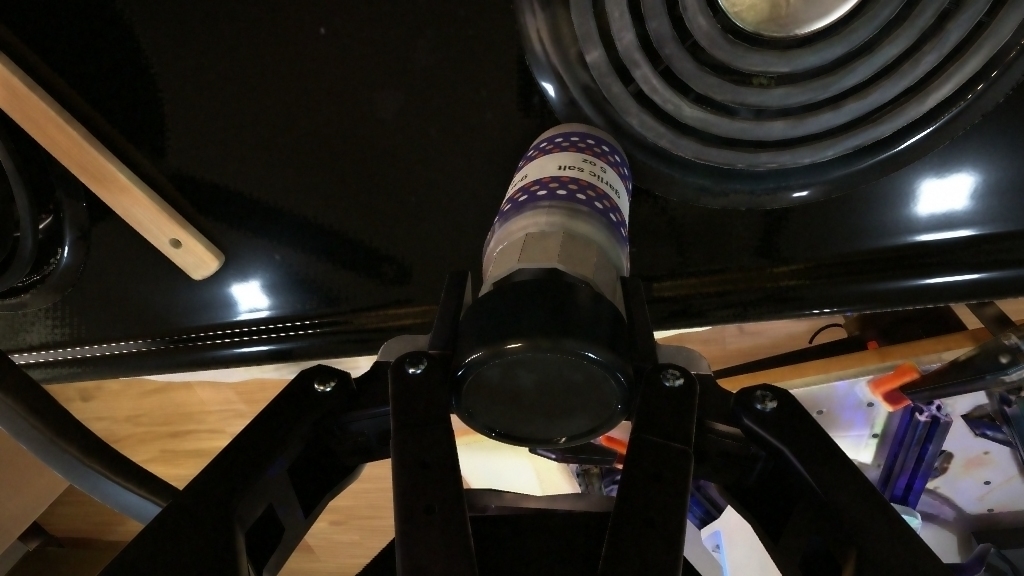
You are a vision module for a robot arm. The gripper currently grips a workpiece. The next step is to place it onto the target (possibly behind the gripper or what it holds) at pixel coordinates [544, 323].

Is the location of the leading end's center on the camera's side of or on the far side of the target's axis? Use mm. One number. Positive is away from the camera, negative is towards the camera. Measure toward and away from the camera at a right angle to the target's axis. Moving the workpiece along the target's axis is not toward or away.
0.4

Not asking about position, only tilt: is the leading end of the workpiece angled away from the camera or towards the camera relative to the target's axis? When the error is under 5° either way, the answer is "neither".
Towards

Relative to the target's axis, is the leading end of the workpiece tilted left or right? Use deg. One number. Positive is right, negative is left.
-7

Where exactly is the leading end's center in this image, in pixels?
x=543, y=336

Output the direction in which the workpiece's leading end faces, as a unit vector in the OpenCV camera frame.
[0.07, -0.70, 0.71]

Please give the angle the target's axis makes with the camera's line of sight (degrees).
38

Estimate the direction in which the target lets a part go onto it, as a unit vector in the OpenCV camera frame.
[0.17, -0.56, 0.81]

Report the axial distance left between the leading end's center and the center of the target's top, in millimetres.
5.2

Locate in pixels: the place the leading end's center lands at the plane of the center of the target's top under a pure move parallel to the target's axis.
x=546, y=324

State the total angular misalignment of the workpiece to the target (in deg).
12

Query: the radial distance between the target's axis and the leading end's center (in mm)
0.8
